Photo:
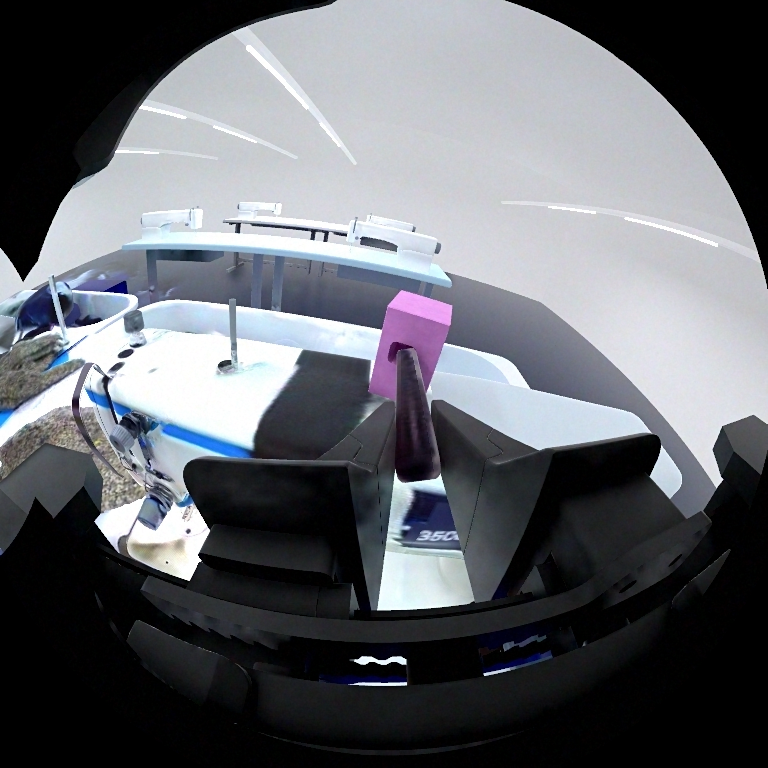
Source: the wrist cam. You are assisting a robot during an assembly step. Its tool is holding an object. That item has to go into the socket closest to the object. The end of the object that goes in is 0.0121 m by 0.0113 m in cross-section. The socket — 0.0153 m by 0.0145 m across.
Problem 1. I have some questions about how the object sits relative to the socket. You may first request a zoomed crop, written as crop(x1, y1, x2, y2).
crop(350, 330, 450, 430)
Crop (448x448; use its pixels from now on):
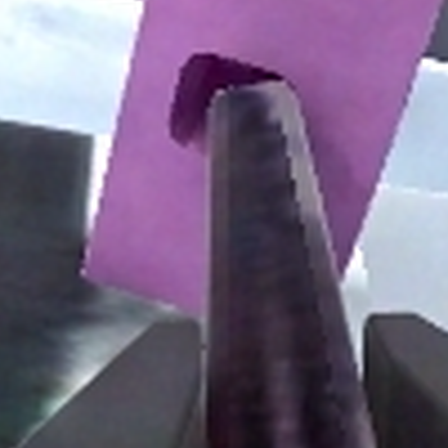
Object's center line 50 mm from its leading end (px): x=278, y=344
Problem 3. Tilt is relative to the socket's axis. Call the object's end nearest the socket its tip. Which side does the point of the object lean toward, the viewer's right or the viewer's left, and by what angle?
The viewer's left, 11°
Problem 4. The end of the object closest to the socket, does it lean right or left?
It leans left.
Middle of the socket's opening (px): x=231, y=112
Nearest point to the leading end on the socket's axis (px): x=226, y=121
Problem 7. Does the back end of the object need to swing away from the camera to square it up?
Yes
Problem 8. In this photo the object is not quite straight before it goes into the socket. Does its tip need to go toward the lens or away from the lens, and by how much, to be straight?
Toward the lens, 5°
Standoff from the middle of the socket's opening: 2.9 mm
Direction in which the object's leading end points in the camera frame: [0.03, -0.51, 0.86]
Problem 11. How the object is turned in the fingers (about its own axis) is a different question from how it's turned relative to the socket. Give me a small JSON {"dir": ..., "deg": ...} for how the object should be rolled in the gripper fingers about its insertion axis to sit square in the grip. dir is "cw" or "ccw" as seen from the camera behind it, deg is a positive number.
{"dir": "cw", "deg": 8}
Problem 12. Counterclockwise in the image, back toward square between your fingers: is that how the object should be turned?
No
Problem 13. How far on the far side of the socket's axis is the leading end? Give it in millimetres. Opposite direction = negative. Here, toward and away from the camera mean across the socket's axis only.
-2.2
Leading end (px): x=255, y=117
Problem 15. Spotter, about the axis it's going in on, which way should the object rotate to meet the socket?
Clockwise
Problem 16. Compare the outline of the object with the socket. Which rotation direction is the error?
Counterclockwise
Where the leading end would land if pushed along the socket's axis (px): x=259, y=108
